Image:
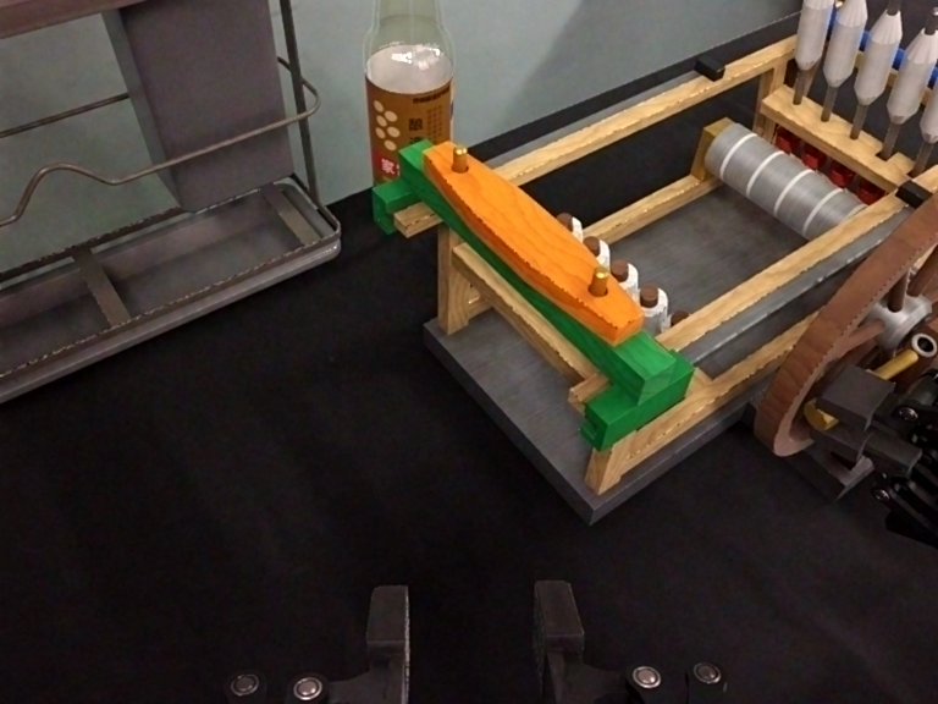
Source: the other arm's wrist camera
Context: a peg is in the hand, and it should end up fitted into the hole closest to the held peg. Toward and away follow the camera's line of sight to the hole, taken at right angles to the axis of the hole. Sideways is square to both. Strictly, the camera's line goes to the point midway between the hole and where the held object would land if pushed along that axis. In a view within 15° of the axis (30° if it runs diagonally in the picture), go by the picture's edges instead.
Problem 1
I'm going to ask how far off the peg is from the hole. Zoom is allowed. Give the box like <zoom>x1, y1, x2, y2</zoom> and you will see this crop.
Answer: <zoom>808, 300, 938, 430</zoom>
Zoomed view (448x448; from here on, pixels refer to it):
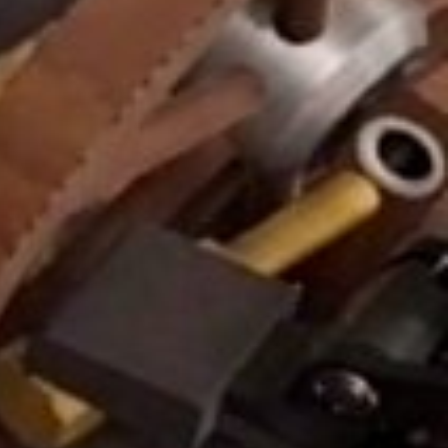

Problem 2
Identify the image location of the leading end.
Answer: x=363, y=189

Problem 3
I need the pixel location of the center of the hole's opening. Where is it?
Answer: x=401, y=156

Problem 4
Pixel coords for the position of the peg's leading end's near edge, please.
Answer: x=376, y=179

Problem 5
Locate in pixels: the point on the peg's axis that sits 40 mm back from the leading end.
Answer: x=67, y=375

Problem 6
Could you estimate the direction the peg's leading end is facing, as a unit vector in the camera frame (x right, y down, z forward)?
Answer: [0.86, -0.47, 0.22]

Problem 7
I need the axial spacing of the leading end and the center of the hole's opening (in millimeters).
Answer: 7 mm

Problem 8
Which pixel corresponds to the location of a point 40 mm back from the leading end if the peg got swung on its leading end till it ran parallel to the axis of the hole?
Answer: x=116, y=377

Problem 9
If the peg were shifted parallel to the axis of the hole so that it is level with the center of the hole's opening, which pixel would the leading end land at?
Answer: x=405, y=157

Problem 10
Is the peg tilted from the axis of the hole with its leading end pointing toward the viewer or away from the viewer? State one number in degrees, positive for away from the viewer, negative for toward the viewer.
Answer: -8

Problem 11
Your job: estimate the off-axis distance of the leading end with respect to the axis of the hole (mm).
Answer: 0 mm
